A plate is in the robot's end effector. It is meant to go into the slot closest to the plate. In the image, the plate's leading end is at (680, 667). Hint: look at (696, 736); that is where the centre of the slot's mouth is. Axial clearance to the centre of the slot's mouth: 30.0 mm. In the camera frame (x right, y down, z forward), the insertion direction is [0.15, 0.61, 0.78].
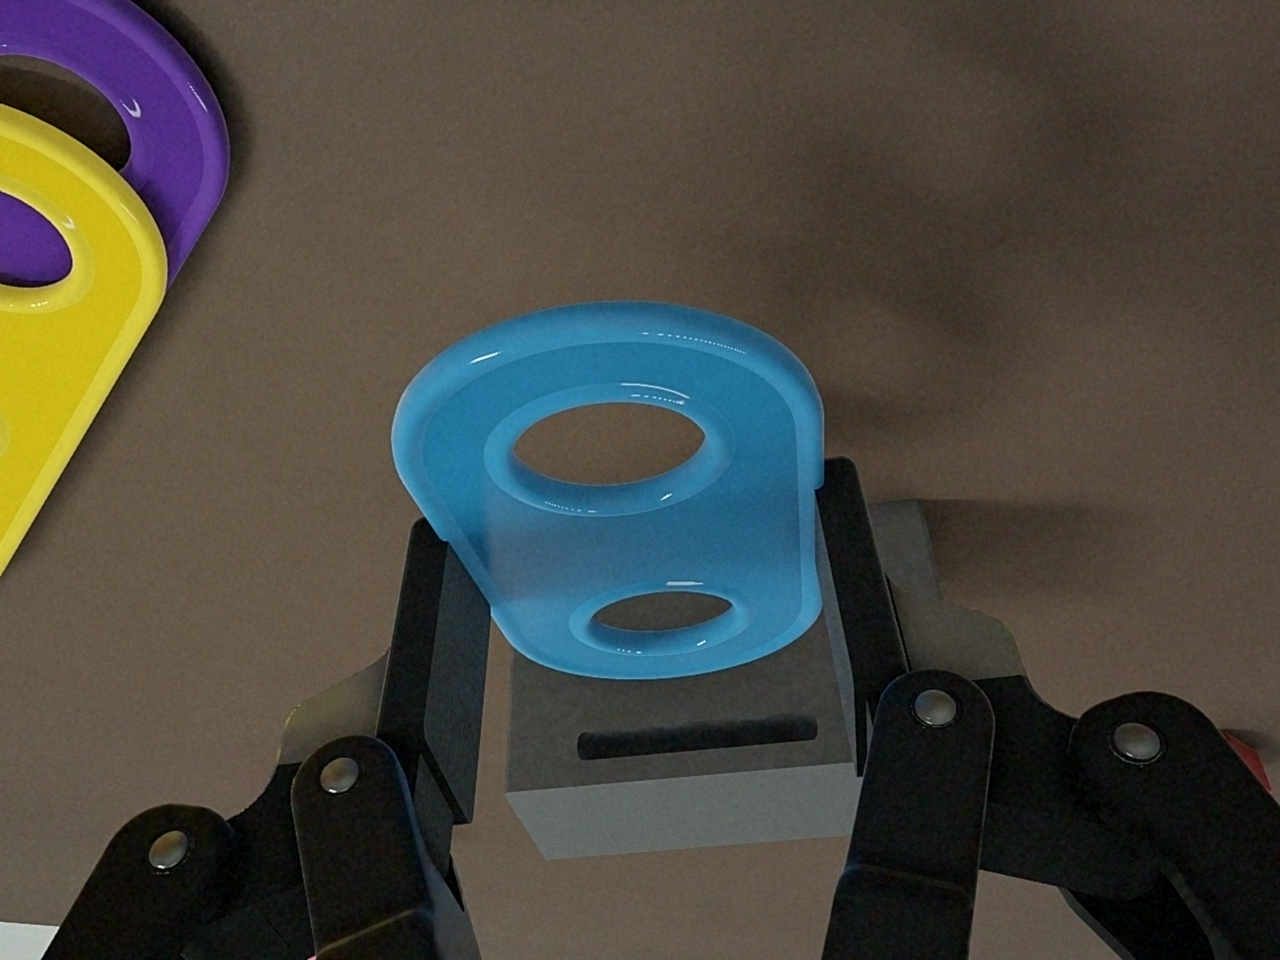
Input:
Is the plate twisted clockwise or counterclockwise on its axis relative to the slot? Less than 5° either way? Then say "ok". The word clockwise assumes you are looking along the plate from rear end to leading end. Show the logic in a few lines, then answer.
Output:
Across its leading end, its midline runs from (635, 672) to (726, 661)
Matched to the slot, that would run from (635, 671) to (726, 662)
So it's rolled about 1° counterclockwise
Answer: ok
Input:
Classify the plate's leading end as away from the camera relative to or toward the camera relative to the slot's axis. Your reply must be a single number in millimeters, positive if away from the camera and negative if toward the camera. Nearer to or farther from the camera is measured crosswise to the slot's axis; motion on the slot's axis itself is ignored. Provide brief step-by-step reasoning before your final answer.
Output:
Leading end at (680, 667), slot at (696, 736)
Gap along the axis ≈ 30.0 mm
Pushed straight in, it lands at (698, 737)
Its miss has a component of 1.4 px toward the camera
Scale that way ≈ 4.57 px/mm
Offset = 1.4 / 4.57 = 0.3 mm
Answer: -0.3
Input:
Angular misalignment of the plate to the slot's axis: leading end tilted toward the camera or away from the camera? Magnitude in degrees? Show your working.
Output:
If it were straight, the plate would be seen about 29° from end-on
It's seen about 21° from end-on
Its rear end leans 29 - 21 = 8° toward the camera, so its leading end points away from the camera
Answer: away, 8°
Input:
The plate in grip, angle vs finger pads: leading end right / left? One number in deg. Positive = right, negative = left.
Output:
0
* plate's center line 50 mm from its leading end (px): (641, 548)
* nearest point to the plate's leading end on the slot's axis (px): (678, 666)
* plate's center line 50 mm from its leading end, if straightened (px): (640, 506)
